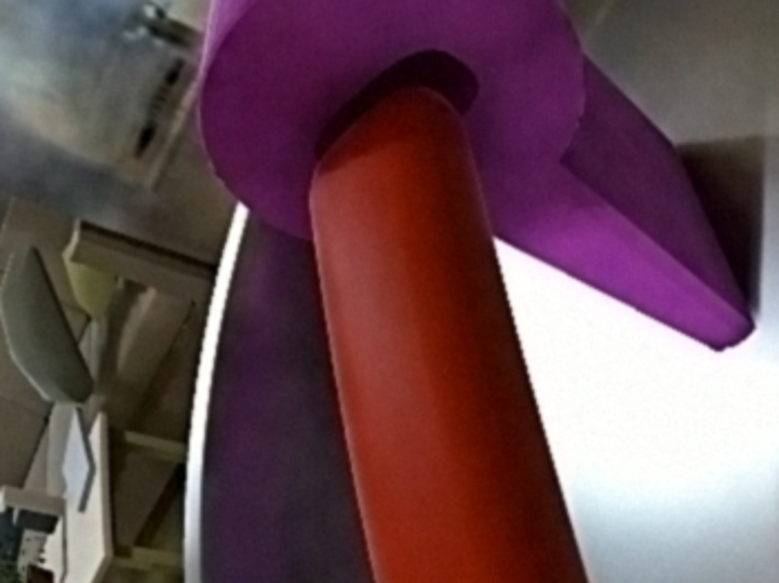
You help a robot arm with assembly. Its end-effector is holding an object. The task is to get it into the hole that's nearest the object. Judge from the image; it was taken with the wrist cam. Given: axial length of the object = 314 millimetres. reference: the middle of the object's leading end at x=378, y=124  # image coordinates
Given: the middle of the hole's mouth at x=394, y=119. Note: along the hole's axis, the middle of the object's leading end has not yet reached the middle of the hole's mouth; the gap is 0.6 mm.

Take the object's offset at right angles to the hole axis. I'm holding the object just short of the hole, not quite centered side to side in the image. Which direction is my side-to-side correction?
Rightward.
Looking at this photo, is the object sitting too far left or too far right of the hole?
It's sitting too far left.
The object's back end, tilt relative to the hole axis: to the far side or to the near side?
Far side
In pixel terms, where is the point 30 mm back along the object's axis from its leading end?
x=431, y=389
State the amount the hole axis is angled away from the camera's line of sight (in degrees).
40°
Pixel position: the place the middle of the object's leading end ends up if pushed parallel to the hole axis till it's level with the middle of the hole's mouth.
x=377, y=120
